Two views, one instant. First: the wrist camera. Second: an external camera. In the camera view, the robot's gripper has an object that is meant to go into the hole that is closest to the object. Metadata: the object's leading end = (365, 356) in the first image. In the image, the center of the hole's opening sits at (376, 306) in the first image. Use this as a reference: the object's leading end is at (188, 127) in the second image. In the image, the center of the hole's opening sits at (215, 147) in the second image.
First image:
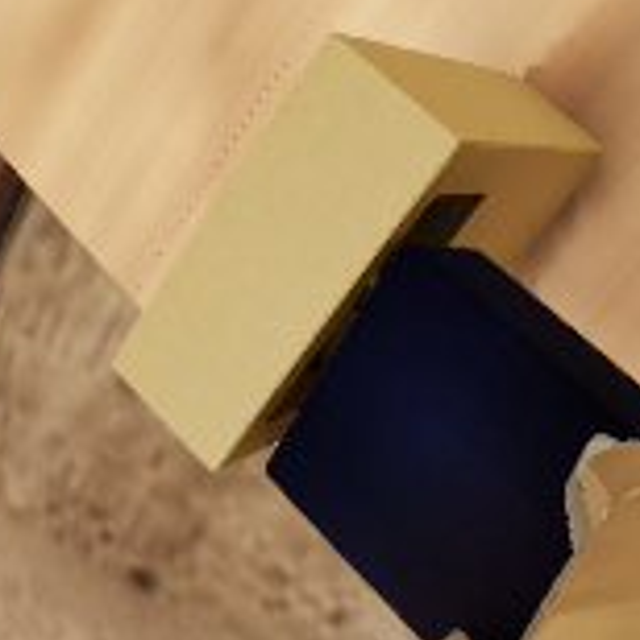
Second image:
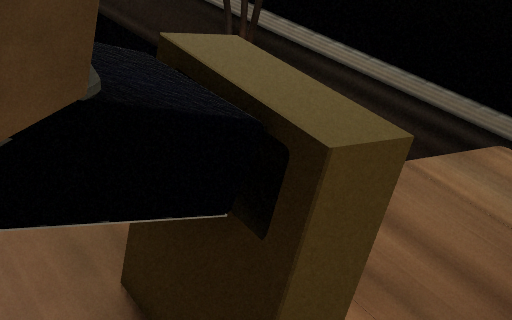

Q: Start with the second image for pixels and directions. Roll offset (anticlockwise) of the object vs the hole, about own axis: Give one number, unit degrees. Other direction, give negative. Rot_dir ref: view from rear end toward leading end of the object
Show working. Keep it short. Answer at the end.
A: Across its leading end, its midline runs from (173, 167) to (203, 85)
Matched to the hole, that would run from (173, 167) to (204, 85)
So it's rolled about 1° anticlockwise
Final answer: 1

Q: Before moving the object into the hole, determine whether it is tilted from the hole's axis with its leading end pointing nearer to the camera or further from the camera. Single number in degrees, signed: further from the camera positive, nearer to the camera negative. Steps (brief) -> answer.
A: If it were straight, the object would be seen about 57° from end-on
It's seen about 47° from end-on
Its rear end leans 57 - 47 = 10° nearer to the camera, so its leading end points further from the camera
Final answer: 10

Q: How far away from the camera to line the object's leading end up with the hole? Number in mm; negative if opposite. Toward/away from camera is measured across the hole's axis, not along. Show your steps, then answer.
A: The second image: leading end at (188, 127), hole at (215, 147)
The first image: leading end at (365, 356), hole at (376, 306)
Let g be the gap along the axis, d the offset away from the second image's camera, and s the offset downward in the second image
s ≈ -6.8 mm
In the second image it looks 7.5 mm out along the axis: 0.82 g + 0.58 d + 0.01 s = 7.5
In the first image it looks 8.8 mm across the axis (down is positive): 0.61 d - 0.79 s = 8.8
Solving: g = 5.3 mm, d = 5.6 mm
Final answer: -5.6

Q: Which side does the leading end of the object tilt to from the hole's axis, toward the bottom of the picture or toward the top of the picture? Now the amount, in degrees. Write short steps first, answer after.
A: Leading end at (188, 127)
30 mm back along its center line: (102, 118)
If it were straight, that would be at (93, 135)
The difference has a component of 15.4 px toward the top of the picture
At about 3.82 px/mm, that's 15.4 / 3.82 = 4.0 mm
Its rear end leans asin(4.0 / 30) = 8° that way, so its leading end points toward the bottom of the picture
Final answer: 8° down

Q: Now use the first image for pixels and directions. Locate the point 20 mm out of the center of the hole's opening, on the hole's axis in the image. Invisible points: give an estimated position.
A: (448, 374)

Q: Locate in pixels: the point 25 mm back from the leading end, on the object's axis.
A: (450, 438)

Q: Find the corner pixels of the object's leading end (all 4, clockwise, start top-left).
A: (397, 236), (474, 243), (339, 454), (257, 470)

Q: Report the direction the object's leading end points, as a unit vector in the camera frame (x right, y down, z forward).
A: [-0.69, -0.62, 0.37]

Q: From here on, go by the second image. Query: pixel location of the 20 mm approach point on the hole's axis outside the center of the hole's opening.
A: (156, 154)

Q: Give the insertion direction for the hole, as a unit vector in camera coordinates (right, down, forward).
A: [0.77, -0.11, 0.63]

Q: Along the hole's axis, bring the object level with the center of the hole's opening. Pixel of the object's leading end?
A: (202, 126)

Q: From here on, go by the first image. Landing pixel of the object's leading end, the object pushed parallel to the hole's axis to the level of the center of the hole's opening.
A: (346, 339)
